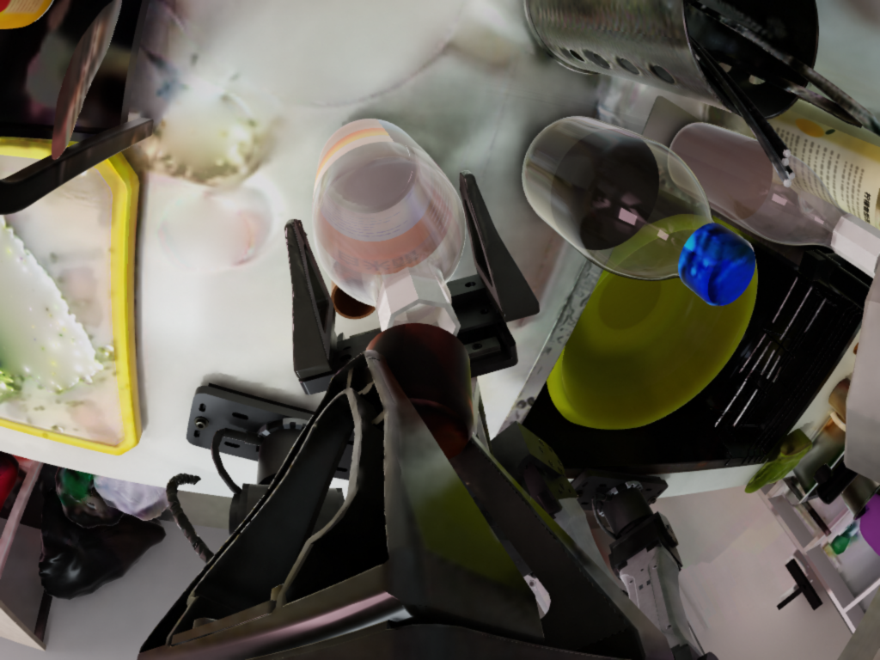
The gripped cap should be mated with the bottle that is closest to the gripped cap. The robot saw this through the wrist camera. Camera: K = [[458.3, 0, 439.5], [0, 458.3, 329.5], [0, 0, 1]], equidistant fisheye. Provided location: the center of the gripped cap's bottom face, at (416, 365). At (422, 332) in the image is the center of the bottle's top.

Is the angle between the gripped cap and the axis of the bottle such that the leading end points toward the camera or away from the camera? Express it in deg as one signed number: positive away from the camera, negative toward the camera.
-1

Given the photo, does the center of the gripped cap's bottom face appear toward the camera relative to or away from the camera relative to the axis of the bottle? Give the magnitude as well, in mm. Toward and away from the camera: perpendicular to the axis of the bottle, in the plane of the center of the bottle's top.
toward, 1 mm

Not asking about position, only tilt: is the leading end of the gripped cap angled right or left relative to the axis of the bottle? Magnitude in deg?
right, 13 degrees

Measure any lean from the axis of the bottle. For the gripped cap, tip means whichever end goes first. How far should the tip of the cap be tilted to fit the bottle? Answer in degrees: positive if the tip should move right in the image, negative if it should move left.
-13°

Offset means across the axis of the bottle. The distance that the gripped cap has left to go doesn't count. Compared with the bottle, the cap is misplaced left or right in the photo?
Left

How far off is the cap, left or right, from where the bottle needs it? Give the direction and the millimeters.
4 mm left

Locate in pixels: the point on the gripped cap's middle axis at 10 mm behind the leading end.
(415, 393)

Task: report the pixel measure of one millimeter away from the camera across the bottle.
2.8

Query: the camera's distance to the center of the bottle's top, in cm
13.1 cm

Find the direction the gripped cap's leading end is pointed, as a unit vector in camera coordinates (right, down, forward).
[0.00, -0.61, 0.79]

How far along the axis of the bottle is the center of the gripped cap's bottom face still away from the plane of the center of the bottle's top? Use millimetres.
15 mm

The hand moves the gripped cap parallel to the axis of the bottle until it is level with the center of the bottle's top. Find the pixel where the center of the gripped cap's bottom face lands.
(407, 334)
